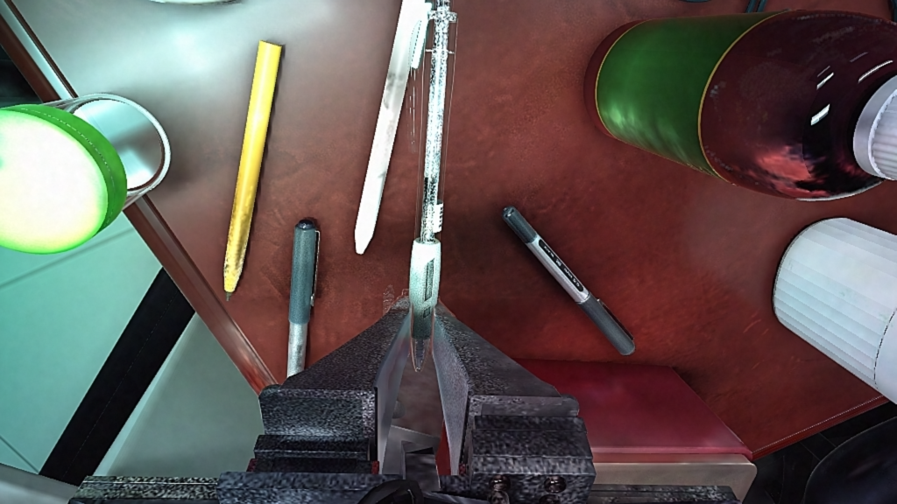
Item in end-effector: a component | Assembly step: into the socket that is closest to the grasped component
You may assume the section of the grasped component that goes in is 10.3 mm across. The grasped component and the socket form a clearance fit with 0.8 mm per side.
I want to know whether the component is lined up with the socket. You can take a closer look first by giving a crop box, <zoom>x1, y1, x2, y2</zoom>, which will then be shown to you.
<zoom>320, 280, 510, 470</zoom>
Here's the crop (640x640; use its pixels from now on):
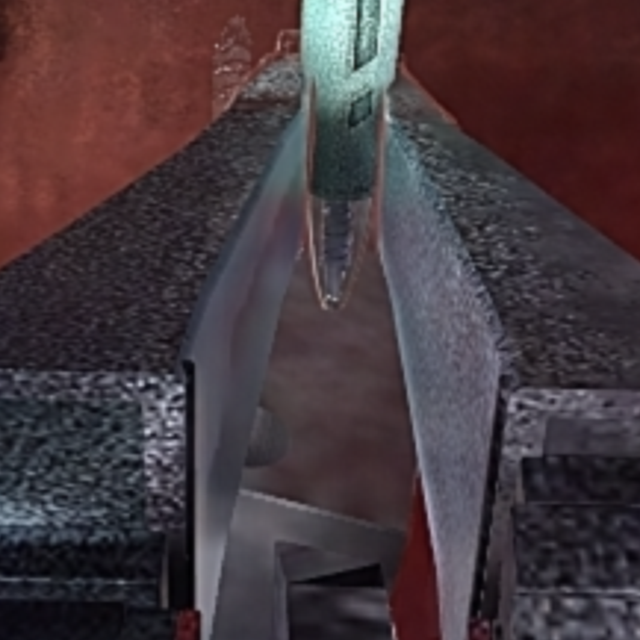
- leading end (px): [332, 305]
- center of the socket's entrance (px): [244, 434]
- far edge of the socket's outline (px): [252, 405]
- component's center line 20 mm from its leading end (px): [342, 158]
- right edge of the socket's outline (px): [291, 445]
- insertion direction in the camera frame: [-0.23, 0.91, 0.35]
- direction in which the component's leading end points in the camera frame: [-0.08, 0.94, 0.34]
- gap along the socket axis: 22.0 mm
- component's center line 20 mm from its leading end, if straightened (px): [367, 163]
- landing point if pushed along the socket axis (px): [295, 451]
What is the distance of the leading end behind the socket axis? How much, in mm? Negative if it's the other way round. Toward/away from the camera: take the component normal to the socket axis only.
-0.9
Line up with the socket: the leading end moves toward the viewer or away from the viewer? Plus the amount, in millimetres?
0.9 mm away
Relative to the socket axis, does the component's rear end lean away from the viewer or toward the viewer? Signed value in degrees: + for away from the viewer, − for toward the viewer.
0
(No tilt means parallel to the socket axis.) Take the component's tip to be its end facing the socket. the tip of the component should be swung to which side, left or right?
left
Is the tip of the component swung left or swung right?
It's swung right.
